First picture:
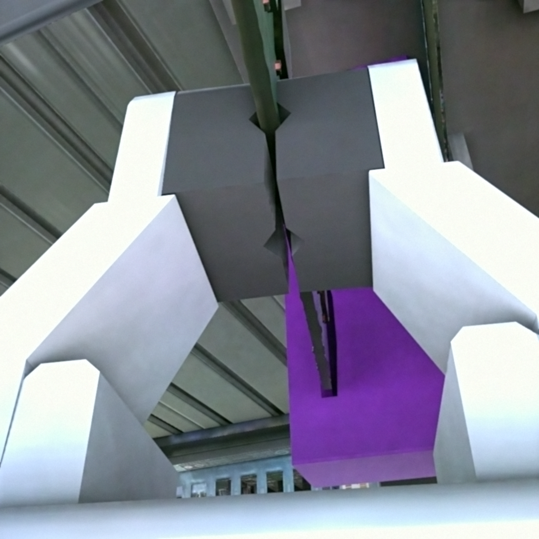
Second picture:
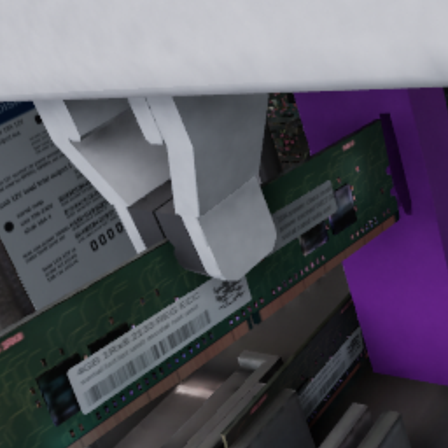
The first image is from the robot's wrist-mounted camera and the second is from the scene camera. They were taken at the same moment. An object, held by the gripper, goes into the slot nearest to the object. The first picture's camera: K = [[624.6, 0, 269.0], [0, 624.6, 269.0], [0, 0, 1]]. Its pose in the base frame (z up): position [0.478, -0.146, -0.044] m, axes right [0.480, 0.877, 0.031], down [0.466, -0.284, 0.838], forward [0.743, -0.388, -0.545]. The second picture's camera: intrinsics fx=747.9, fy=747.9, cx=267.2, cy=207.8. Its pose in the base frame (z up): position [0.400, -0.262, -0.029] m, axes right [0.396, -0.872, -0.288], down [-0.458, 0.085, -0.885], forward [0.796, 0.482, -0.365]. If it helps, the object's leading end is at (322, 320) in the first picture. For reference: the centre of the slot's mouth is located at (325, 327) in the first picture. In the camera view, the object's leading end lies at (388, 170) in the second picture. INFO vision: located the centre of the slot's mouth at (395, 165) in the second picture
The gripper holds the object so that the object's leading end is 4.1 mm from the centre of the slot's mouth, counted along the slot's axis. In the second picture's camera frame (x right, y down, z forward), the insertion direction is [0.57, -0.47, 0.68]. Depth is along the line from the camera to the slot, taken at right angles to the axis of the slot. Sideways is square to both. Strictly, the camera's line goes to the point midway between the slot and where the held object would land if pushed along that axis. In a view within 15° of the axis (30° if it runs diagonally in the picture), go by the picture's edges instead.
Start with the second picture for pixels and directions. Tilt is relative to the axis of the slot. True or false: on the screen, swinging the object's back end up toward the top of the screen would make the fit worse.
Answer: True
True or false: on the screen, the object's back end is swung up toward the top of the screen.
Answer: True
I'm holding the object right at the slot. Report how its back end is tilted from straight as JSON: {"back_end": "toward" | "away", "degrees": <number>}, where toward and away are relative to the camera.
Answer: {"back_end": "away", "degrees": 5}
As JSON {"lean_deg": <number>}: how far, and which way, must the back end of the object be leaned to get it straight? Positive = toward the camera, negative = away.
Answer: {"lean_deg": 5}
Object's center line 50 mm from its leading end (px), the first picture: (295, 175)
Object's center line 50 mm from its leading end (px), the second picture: (268, 247)
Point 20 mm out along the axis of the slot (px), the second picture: (362, 196)
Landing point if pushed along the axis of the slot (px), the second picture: (395, 164)
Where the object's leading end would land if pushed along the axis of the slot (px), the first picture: (326, 328)
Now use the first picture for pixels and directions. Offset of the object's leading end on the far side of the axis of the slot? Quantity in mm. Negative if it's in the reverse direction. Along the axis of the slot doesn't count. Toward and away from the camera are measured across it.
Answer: -0.4
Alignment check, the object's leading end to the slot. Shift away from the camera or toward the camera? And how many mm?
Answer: Away, 0.4 mm
